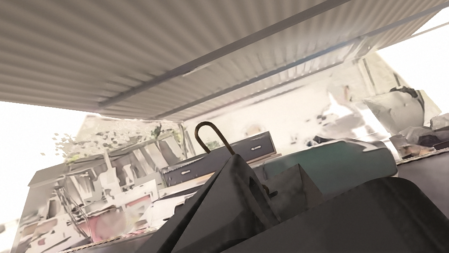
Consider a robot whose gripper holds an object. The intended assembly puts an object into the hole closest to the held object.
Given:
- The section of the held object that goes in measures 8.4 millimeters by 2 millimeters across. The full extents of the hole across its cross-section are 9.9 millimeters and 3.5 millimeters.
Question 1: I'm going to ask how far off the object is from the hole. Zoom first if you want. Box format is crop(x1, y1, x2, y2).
crop(210, 153, 310, 253)
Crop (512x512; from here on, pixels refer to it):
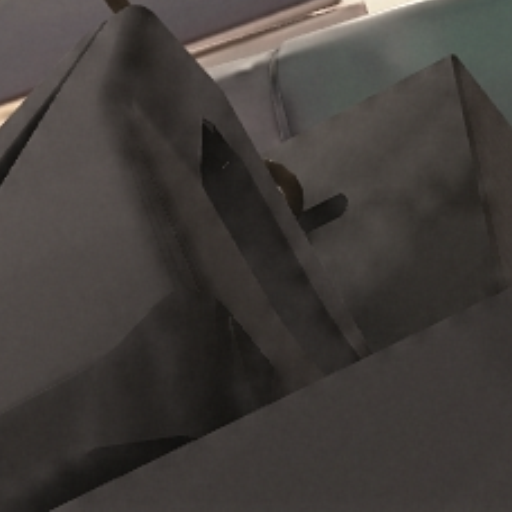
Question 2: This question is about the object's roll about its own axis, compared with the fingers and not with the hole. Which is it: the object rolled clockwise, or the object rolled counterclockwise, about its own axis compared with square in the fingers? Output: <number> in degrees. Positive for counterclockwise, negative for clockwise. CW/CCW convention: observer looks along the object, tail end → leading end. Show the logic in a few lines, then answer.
Across its leading end, its midline runs from (261, 251) to (313, 214)
Square in the fingers, that would run from (261, 248) to (313, 217)
So it's rolled about 13° counterclockwise
Answer: 13
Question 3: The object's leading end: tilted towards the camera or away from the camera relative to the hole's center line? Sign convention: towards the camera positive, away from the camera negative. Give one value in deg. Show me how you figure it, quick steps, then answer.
If it were straight, the object would be seen about 57° from end-on
It's seen about 67° from end-on
Its tail end leans 67 - 57 = 10° away from the camera, so its leading end points towards the camera
Answer: 10
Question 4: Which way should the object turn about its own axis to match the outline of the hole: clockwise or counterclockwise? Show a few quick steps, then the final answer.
Across its leading end, its midline runs from (261, 251) to (313, 214)
Matched to the hole, that would run from (261, 246) to (313, 219)
So it's rolled about 17° counterclockwise
Answer: clockwise
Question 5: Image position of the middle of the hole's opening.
(305, 221)
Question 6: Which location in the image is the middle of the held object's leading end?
(287, 233)
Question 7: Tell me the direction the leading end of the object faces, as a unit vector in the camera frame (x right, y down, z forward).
[0.61, 0.79, 0.08]
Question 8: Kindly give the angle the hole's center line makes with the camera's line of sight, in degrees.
57
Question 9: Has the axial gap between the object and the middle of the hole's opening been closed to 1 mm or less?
yes
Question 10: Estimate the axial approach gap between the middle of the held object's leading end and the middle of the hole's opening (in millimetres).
0.4
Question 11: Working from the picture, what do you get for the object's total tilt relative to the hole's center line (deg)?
11
